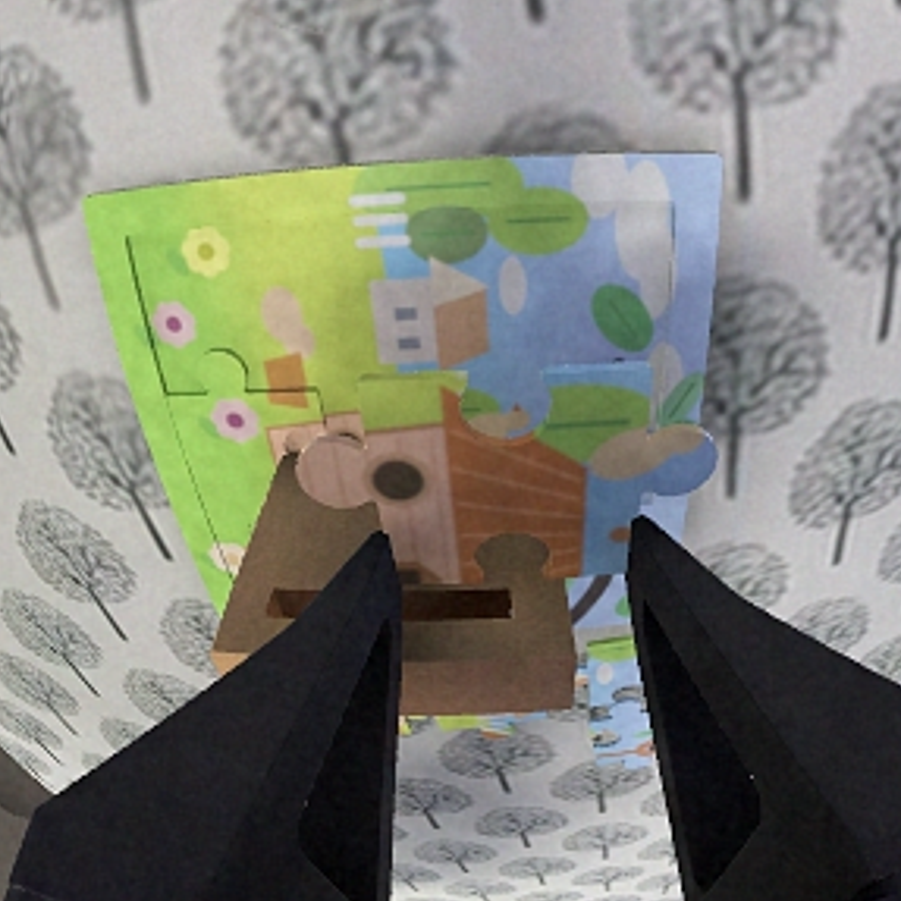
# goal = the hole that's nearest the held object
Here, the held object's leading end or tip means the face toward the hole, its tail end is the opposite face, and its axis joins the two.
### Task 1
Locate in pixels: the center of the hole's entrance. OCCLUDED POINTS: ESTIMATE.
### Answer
[386, 605]
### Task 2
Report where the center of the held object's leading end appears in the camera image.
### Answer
[512, 578]
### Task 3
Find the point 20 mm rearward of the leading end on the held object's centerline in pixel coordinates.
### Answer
[511, 493]
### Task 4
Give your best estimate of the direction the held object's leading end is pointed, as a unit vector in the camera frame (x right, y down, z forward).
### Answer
[0.01, 0.91, 0.41]
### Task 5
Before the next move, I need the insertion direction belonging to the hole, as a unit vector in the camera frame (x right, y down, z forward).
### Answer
[0.01, 0.92, 0.40]
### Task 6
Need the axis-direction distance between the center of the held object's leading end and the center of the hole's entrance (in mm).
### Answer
10
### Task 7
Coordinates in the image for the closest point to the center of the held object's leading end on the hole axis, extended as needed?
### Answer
[378, 568]
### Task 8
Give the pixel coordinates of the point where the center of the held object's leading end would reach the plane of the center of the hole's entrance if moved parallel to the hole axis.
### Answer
[513, 615]
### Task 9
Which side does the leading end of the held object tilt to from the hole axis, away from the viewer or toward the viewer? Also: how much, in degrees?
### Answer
1° away
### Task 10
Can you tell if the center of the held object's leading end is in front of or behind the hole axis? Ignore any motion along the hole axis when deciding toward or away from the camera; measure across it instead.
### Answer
In front
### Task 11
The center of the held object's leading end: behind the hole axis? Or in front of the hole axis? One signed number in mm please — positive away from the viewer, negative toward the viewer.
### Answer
-6
